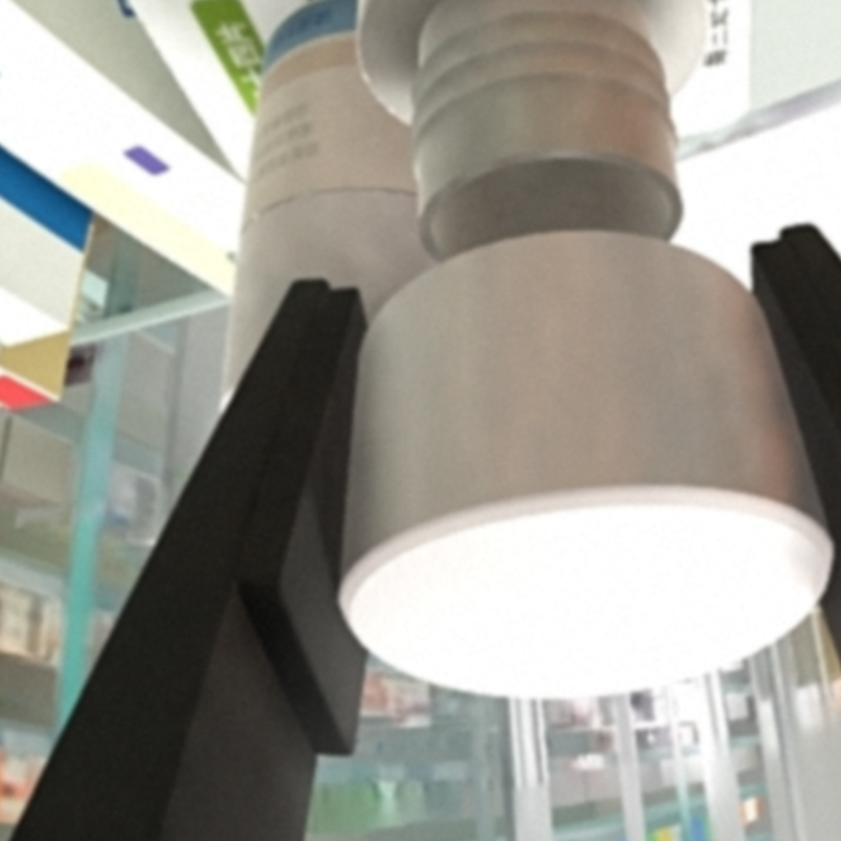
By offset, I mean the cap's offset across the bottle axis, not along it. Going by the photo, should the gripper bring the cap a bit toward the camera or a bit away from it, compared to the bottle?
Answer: A bit toward the camera, 8 mm.
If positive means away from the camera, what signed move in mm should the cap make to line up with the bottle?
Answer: -8 mm
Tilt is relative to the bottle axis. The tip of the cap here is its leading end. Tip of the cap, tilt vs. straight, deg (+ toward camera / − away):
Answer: -16°
